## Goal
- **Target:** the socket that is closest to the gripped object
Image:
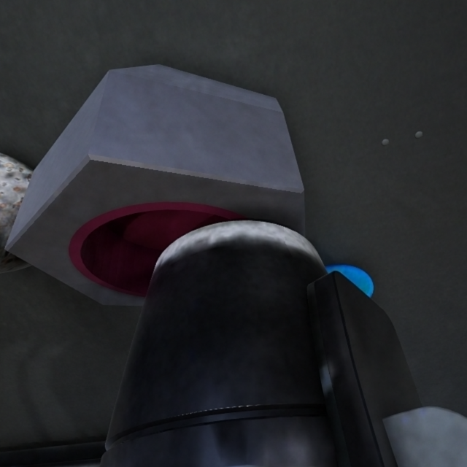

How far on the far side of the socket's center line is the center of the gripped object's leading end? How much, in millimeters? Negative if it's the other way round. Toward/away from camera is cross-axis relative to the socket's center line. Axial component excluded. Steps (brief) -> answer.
Leading end at (237, 277), socket at (177, 263)
Gap along the axis ≈ 8.1 mm
Pushed straight in, it lands at (235, 254)
Its miss has a component of 6.3 px to the near side
Scale that way ≈ 1.46 px/mm
Offset = 6.3 / 1.46 = 4.3 mm
=> -4.3
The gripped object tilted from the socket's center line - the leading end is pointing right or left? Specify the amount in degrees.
Right, 2 deg
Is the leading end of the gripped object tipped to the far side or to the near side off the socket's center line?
Far side
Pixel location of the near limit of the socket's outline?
(165, 209)
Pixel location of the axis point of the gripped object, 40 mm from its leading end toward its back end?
(249, 428)
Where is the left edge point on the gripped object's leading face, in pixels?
(155, 278)
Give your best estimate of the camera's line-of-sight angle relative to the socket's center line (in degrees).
62 deg
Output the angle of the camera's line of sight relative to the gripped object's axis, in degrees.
55 deg
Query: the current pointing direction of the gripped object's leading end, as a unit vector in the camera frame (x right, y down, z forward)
[-0.05, -0.73, 0.68]
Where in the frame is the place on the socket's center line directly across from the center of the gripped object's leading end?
(176, 286)
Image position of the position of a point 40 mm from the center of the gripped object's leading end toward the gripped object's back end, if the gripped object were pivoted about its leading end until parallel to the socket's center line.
(253, 431)
